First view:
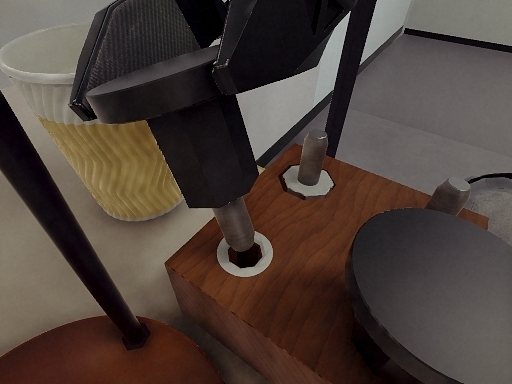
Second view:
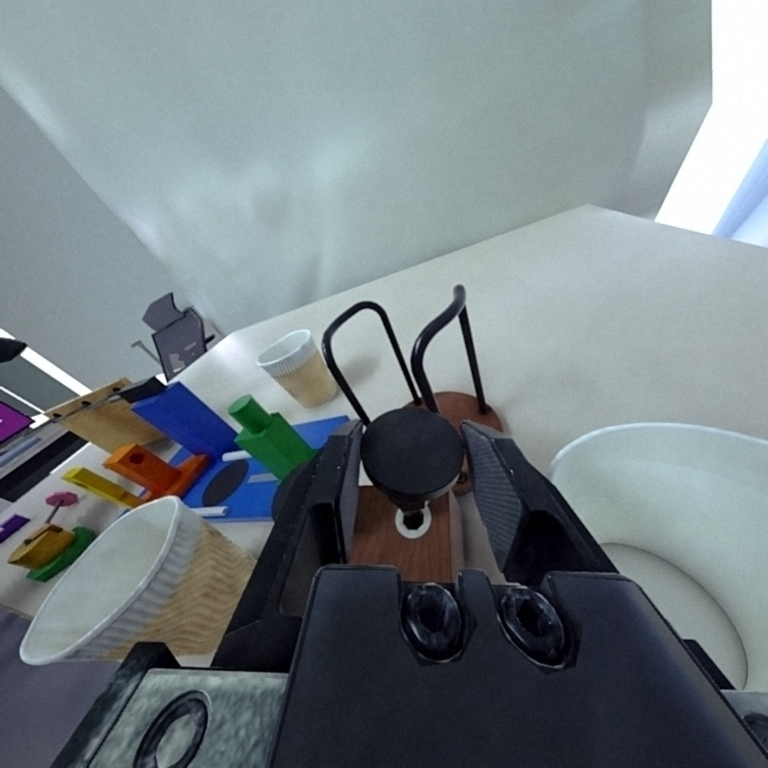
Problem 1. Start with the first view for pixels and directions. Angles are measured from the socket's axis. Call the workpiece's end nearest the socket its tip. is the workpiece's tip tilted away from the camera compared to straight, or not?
no
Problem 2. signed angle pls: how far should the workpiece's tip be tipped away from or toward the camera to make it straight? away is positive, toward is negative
+11°
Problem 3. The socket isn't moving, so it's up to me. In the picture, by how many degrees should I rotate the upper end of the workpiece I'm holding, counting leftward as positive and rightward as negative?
-16°
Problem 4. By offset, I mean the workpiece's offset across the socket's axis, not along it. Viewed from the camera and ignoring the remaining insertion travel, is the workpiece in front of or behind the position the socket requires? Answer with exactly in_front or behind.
in_front
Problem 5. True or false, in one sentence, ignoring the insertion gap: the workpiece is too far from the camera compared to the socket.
False, it is not too far from the camera.
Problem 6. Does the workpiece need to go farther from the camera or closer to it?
Farther from the camera, by 1.8 mm.
